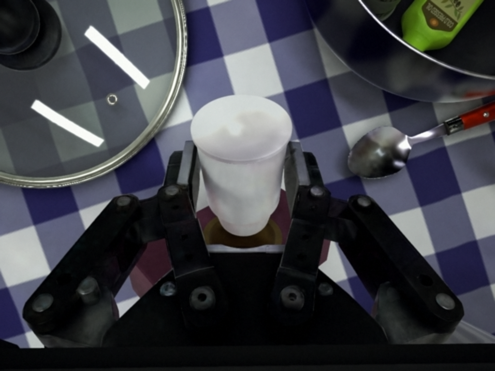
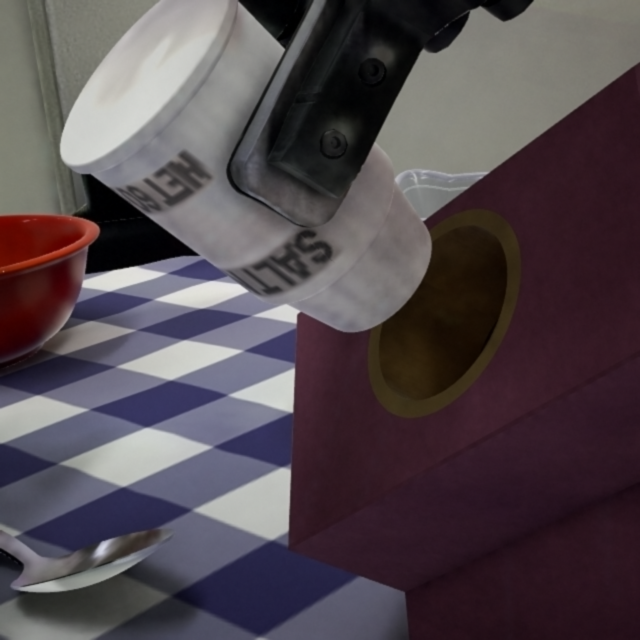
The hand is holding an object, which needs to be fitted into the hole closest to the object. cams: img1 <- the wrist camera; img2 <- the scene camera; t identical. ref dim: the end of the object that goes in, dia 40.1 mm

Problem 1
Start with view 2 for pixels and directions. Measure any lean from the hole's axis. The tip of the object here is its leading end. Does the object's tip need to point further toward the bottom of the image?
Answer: No
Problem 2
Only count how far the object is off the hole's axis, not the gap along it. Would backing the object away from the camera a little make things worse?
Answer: Yes
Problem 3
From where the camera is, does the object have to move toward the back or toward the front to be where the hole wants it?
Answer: front
